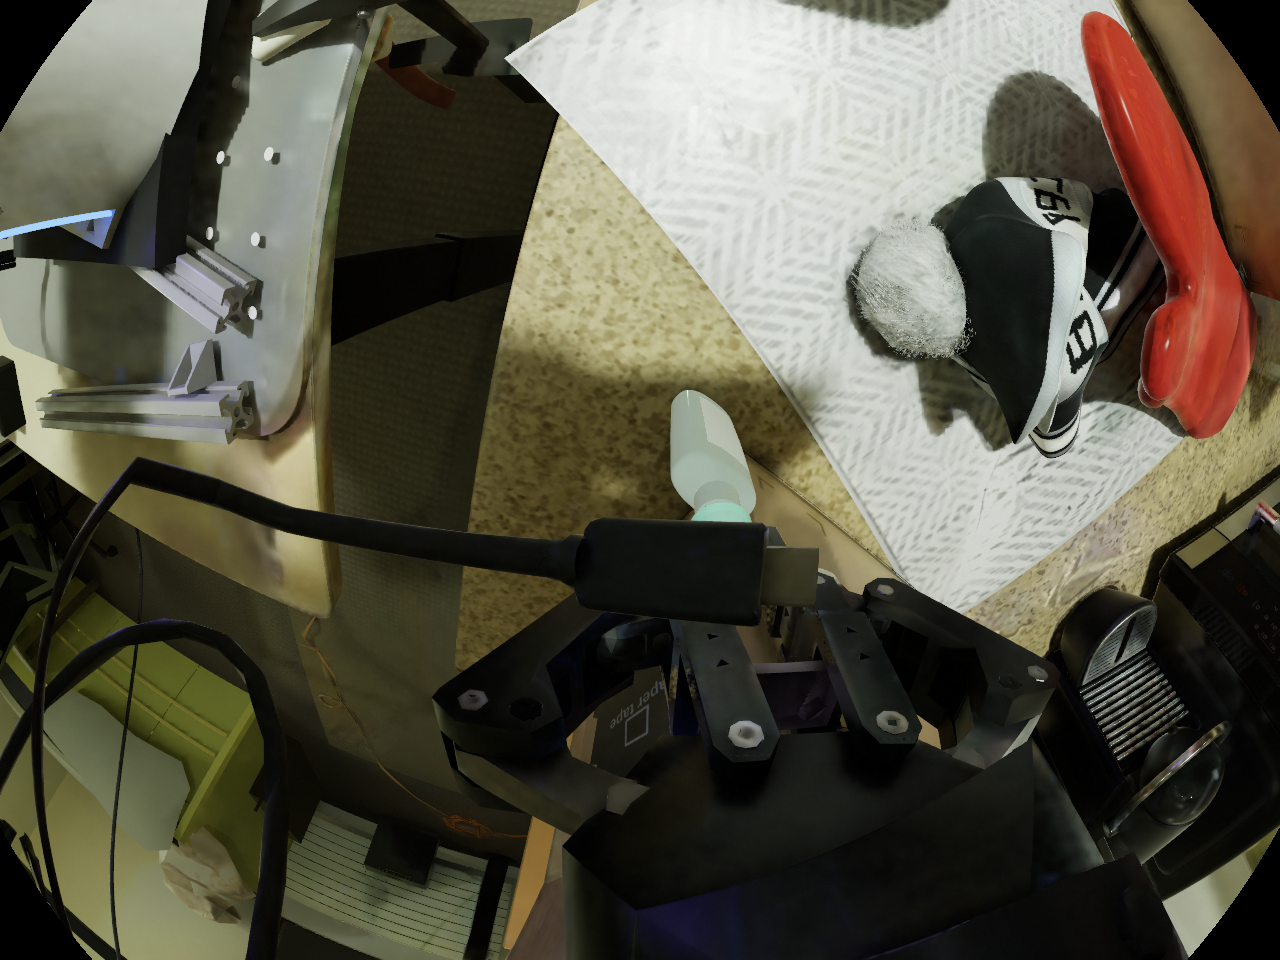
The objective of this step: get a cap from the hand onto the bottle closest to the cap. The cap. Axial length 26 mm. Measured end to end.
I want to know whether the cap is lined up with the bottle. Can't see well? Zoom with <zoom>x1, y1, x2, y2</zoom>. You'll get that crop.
<zoom>680, 480, 790, 590</zoom>
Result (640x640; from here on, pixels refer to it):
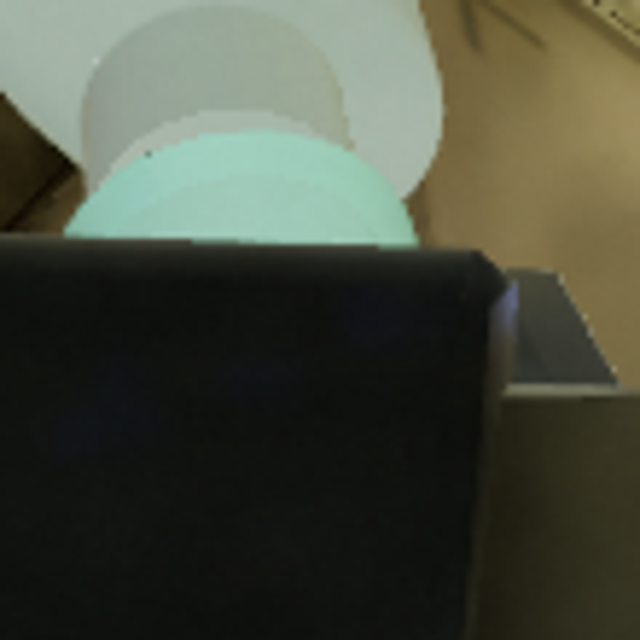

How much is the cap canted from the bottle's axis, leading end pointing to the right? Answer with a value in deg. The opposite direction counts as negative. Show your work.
Leading end at (234, 266)
10 mm back along its center line: (253, 381)
If it were straight, that would be at (249, 361)
The difference has a component of 2.0 px to the right
At about 16.96 px/mm, that's 2.0 / 16.96 = 0.1 mm
Its back end leans asin(0.1 / 10) = 1° that way, so its leading end points to the left
So: -1

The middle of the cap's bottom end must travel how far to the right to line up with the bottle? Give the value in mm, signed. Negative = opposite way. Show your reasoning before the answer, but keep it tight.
Leading end at (234, 266), bottle at (228, 228)
Gap along the axis ≈ 4.0 mm
Pushed straight on, it lands at (229, 231)
Its miss has a component of 0.2 px to the right
Scale that way ≈ 15.92 px/mm
Offset = 0.2 / 15.92 = 0.0 mm
So: 0.0

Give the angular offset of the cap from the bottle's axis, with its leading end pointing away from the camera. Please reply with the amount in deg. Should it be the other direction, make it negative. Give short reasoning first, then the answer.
If it were straight, the cap would be seen about 34° from end-on
It's seen about 43° from end-on
Its back end leans 43 - 34 = 9° further from the camera, so its leading end points nearer to the camera
So: -9

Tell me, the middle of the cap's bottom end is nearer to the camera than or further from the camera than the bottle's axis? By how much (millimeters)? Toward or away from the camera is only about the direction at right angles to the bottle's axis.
Further, 0.2 mm

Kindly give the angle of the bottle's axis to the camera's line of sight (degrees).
34°
